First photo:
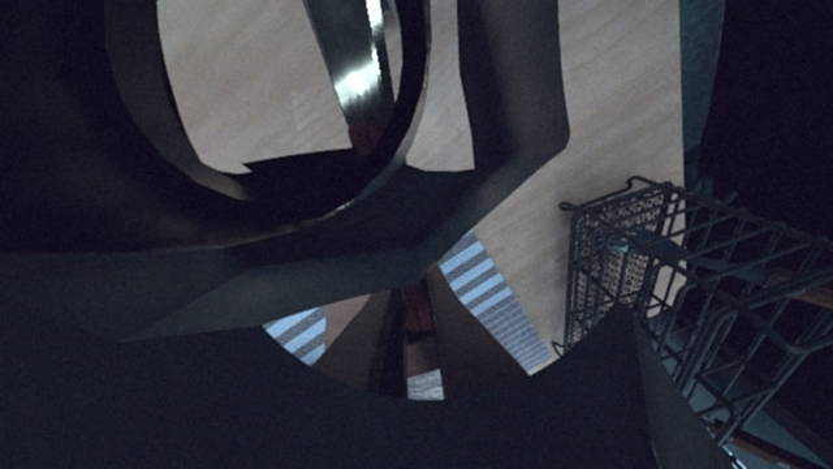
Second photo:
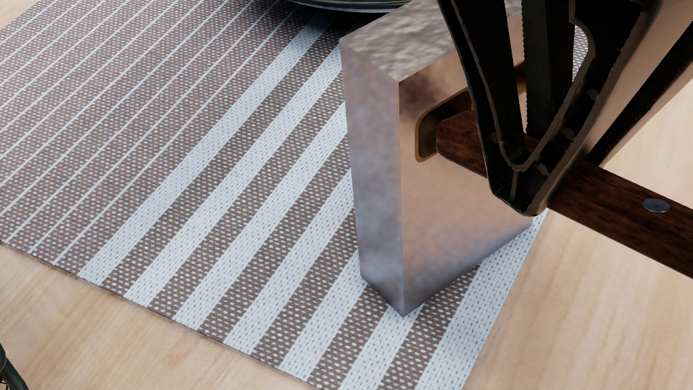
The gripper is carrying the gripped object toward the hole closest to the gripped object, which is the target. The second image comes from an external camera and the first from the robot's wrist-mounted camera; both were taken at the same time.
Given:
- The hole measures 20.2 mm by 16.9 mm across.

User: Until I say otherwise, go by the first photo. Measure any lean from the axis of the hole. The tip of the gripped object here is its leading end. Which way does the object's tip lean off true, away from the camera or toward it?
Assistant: Away
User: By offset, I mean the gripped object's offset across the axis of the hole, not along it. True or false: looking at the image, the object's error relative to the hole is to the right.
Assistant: True
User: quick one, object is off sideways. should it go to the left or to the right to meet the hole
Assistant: to the left
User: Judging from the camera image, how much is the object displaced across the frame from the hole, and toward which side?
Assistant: 2 mm toward the right
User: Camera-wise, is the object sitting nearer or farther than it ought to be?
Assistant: nearer
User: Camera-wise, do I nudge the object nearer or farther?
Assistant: farther
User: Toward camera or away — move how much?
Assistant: 2 mm away from the camera.
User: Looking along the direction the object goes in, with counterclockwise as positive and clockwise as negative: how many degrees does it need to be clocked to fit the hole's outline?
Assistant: 12°
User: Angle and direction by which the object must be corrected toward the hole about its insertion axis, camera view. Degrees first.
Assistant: 12° counterclockwise
